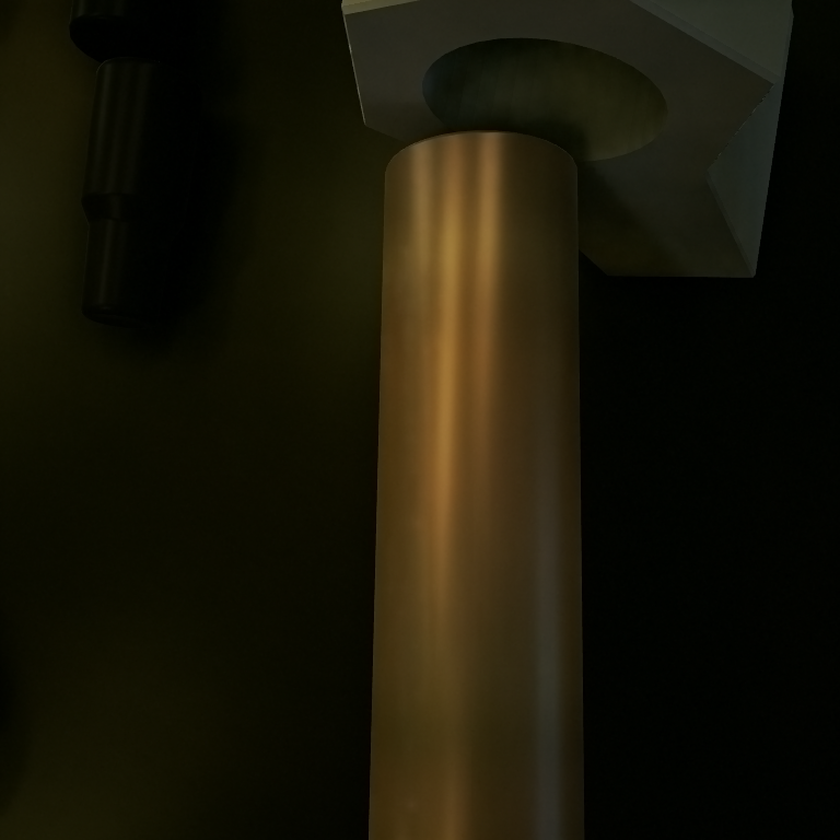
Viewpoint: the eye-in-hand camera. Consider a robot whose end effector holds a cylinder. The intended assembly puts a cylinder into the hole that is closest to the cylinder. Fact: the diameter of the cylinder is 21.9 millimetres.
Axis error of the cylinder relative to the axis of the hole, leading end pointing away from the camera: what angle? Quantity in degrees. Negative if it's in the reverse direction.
2

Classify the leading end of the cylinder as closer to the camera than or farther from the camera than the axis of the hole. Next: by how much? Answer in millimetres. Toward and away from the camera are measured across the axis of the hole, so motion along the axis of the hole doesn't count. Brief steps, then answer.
Leading end at (480, 175), hole at (542, 108)
Gap along the axis ≈ 3.3 mm
Pushed straight in, it lands at (485, 148)
Its miss has a component of 48.5 px farther from the camera
Scale that way ≈ 4.18 px/mm
Offset = 48.5 / 4.18 = 11.6 mm
So: Farther, 11.6 mm
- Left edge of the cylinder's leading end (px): (385, 174)
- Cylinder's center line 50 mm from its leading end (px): (477, 620)
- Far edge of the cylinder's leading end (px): (476, 212)
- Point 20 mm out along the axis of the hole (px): (508, 297)
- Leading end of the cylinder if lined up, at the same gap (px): (536, 139)
